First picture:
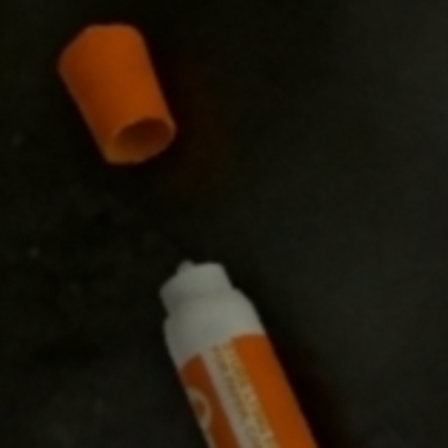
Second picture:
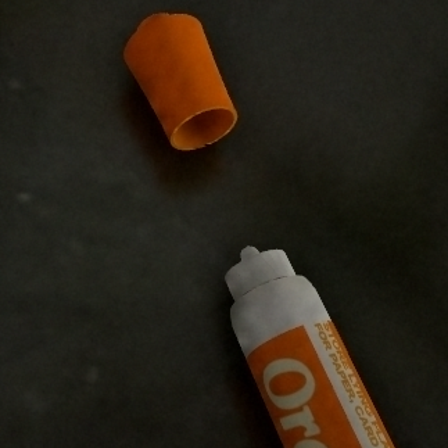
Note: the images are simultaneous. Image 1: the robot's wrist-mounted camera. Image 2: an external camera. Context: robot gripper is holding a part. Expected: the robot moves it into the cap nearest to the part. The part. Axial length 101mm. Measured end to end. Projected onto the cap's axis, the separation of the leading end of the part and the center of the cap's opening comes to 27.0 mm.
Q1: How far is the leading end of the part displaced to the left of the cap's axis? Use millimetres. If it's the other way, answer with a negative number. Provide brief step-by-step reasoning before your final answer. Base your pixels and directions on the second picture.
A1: Leading end at (246, 247), cap at (203, 128)
Gap along the axis ≈ 27.0 mm
Pushed straight in, it lands at (193, 134)
Its miss has a component of 12.0 px to the left
Scale that way ≈ 4.87 px/mm
Offset = 12.0 / 4.87 = 2.5 mm
Answer: 2.5
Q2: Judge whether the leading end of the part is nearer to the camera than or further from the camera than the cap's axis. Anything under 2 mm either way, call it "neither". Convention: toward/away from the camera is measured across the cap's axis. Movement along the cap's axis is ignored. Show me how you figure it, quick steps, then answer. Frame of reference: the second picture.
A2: The second picture: leading end at (246, 247), cap at (203, 128)
The first picture: leading end at (183, 262), cap at (139, 141)
Let g be the gap along the axis, d the offset away from the second picture's camera, and s the offset to the right in the second picture
s ≈ -2.5 mm
In the second picture it looks 23.9 mm out along the axis: 0.88 g + 0.47 d = 23.9
In the first picture it looks -1.6 mm across the axis (right is positive): 0.73 d + 0.69 s = -1.6
Solving: g = 27.1 mm, d = 0.2 mm
Answer: neither
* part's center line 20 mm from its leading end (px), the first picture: (224, 357)
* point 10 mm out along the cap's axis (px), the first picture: (157, 181)
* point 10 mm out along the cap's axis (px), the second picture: (222, 168)
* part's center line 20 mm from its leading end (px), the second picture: (290, 343)
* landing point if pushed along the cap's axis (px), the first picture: (133, 149)
